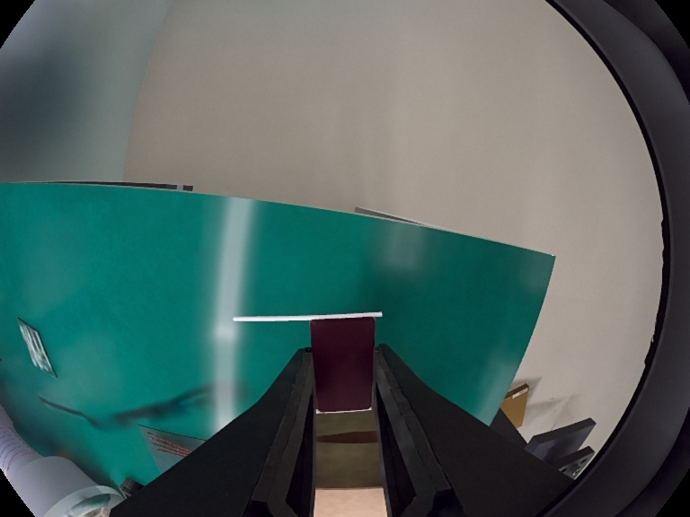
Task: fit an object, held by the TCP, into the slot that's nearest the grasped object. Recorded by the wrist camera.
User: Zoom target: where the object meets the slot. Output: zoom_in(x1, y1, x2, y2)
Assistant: zoom_in(140, 217, 440, 517)
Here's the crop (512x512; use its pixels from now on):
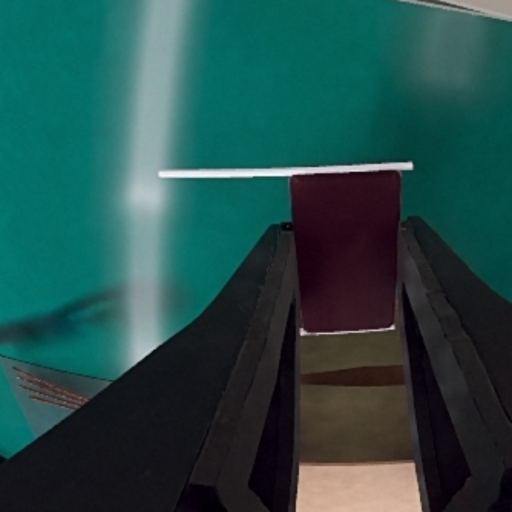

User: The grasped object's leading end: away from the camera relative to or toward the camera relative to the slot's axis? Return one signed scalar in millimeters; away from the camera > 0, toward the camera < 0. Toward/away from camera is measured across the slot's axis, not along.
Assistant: -10.9

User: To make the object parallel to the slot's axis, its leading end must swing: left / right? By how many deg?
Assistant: left, 4°

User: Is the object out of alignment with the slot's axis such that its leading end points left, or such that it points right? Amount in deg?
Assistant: right, 4°

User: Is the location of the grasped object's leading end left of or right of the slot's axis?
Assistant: left

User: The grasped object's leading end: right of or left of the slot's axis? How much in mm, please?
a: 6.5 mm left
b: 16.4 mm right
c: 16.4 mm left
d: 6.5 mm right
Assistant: c

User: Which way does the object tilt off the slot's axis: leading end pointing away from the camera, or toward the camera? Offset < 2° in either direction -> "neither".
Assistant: neither

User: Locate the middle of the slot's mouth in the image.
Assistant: (361, 376)

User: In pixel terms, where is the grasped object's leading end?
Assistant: (299, 333)

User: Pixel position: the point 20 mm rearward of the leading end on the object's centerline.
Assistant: (292, 267)

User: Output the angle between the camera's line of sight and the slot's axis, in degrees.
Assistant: 41°

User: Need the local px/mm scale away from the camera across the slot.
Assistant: 2.5

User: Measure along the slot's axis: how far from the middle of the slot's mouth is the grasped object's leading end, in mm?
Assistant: 27.5 mm

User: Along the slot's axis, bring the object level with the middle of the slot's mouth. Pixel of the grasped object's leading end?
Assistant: (301, 402)

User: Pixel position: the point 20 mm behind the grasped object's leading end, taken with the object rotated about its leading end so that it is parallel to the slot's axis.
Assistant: (298, 267)
